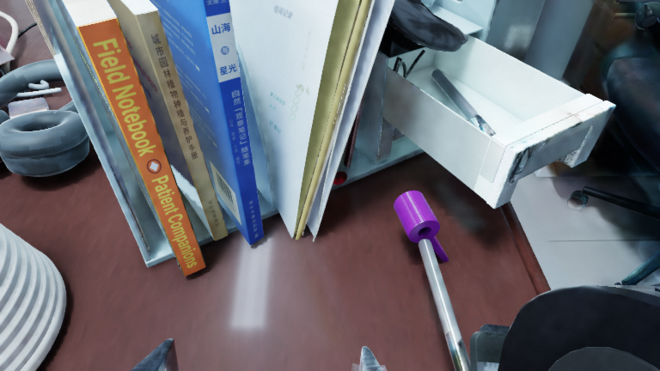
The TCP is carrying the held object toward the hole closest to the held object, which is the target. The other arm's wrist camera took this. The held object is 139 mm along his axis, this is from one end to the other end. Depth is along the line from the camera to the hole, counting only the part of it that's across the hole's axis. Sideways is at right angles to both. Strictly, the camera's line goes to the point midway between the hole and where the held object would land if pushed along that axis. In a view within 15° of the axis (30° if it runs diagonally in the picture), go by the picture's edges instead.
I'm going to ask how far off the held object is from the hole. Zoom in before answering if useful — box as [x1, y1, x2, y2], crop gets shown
[370, 200, 470, 300]
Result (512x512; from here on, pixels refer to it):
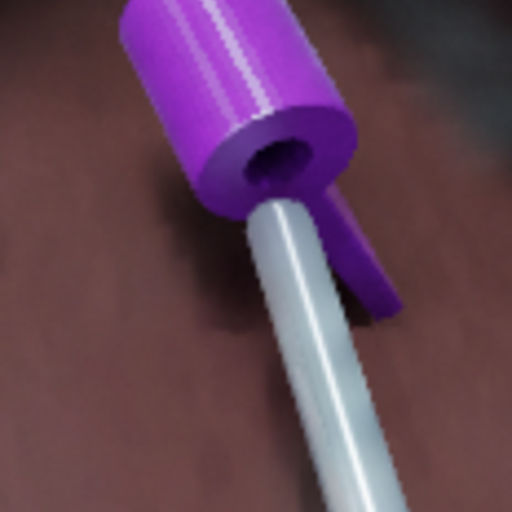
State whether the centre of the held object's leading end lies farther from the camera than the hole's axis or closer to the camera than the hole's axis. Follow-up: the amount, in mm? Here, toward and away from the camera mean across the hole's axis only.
5.2 mm farther
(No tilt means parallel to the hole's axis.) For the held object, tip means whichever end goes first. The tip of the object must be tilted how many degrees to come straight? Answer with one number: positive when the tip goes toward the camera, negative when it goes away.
+11°
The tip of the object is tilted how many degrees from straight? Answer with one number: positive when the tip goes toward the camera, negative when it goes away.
-11°
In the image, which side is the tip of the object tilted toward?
Right
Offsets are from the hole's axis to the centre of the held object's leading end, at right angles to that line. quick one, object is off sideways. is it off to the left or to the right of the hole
to the left
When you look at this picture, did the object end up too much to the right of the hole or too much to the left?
left
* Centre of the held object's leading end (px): (275, 213)
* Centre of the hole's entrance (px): (277, 163)
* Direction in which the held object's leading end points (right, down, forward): [-0.05, -0.60, 0.80]
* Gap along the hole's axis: 4.4 mm
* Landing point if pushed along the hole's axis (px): (263, 192)
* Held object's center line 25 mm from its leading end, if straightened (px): (343, 345)
